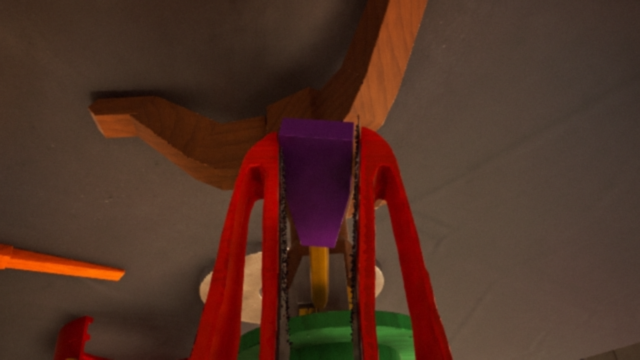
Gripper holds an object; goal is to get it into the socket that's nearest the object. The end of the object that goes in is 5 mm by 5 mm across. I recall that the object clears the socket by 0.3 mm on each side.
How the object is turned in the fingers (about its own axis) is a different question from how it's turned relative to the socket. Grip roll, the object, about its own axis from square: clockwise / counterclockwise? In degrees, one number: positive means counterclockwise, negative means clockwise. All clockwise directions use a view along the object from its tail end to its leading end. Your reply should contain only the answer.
-7

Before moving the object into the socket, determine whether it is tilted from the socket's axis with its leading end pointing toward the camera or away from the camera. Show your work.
If it were straight, the object would be seen about 22° from end-on
It's seen about 30° from end-on
Its tail end leans 30 - 22 = 8° away from the camera, so its leading end points toward the camera
So: toward

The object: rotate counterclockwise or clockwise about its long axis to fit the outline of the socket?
counterclockwise

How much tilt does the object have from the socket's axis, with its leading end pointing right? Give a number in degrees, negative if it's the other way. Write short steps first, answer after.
Leading end at (320, 302)
50 mm back along its center line: (318, 199)
If it were straight, that would be at (321, 222)
The difference has a component of 3.0 px left
At about 4.07 px/mm, that's 3.0 / 4.07 = 0.7 mm
Its tail end leans asin(0.7 / 50) = 1° that way, so its leading end points right
So: 1

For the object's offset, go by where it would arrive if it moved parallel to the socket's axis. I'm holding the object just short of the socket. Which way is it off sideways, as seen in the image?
Right.

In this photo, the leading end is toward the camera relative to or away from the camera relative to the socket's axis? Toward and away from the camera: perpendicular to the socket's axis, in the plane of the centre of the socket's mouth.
away

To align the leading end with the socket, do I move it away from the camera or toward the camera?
toward
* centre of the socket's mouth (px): (307, 311)
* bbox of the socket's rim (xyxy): [298, 302, 317, 321]
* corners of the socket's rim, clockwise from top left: (298, 303), (316, 302), (317, 319), (299, 321)
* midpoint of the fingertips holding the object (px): (316, 142)
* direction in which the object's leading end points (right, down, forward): [0.01, 0.68, 0.74]
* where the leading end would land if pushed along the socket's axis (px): (320, 305)
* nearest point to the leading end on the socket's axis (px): (307, 308)
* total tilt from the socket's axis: 8 degrees
